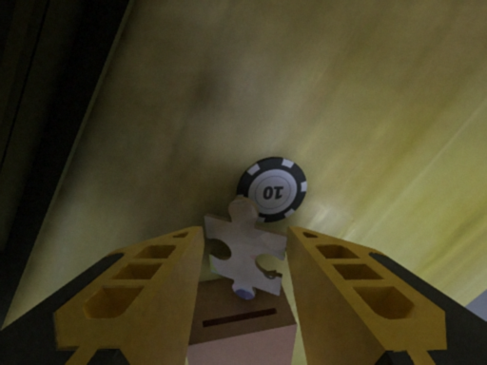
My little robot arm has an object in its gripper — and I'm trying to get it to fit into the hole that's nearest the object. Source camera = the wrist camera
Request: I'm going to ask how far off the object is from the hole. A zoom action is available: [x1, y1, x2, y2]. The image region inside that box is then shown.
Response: [130, 150, 340, 360]
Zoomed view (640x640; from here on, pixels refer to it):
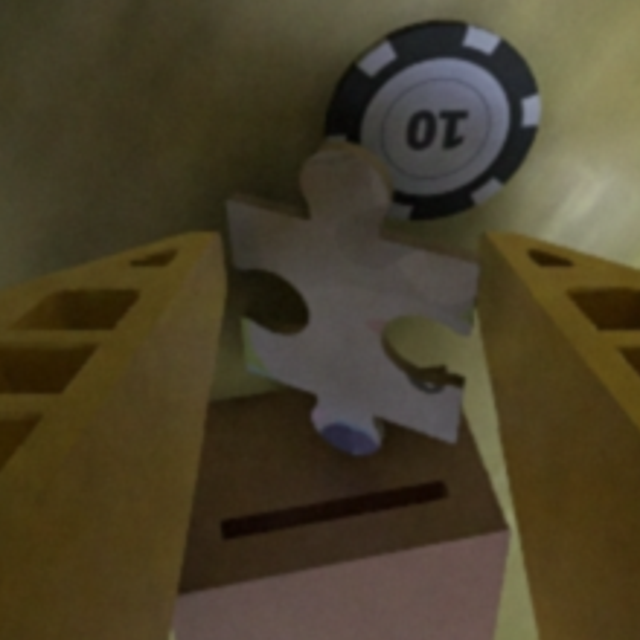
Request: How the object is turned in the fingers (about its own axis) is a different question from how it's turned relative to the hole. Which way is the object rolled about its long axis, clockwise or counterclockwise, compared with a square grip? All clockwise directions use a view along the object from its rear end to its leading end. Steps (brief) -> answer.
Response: Across its leading end, its midline runs from (327, 437) to (368, 453)
Square in the fingers, that would run from (325, 445) to (369, 444)
So it's rolled about 22° clockwise
Final answer: clockwise
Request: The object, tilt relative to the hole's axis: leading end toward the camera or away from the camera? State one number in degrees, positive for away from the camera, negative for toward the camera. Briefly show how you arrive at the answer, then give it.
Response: Leading end at (347, 445)
50 mm back along its center line: (346, 255)
If it were straight, that would be at (342, 243)
The difference has a component of 11.8 px toward the camera
At about 4.02 px/mm, that's 11.8 / 4.02 = 2.9 mm
Its rear end leans asin(2.9 / 50) = 3° that way, so its leading end points away from the camera
Final answer: 3
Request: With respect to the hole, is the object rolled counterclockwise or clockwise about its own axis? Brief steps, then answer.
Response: Across its leading end, its midline runs from (327, 437) to (368, 453)
Matched to the hole, that would run from (326, 448) to (369, 441)
So it's rolled about 31° clockwise
Final answer: clockwise
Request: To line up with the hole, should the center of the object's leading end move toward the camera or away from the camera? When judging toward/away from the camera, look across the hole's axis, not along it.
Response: toward
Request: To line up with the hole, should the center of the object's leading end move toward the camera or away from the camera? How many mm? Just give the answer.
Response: toward, 10.6 mm
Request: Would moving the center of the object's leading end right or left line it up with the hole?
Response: left
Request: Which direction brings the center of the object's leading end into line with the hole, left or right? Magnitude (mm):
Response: left, 2.5 mm
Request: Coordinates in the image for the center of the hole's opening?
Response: (336, 509)
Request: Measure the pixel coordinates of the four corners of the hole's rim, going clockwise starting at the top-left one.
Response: (219, 520), (444, 479), (450, 498), (218, 541)
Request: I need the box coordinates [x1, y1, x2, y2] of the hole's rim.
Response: [218, 479, 450, 541]
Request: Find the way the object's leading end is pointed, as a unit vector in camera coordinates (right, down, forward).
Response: [0.00, 0.88, 0.47]
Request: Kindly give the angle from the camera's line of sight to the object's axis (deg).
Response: 32°
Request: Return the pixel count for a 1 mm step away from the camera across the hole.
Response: 5.7
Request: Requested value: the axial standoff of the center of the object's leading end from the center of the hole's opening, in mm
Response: 2.4 mm
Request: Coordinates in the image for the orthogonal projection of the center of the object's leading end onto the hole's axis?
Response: (336, 500)
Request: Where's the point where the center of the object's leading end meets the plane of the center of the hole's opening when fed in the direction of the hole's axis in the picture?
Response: (347, 453)
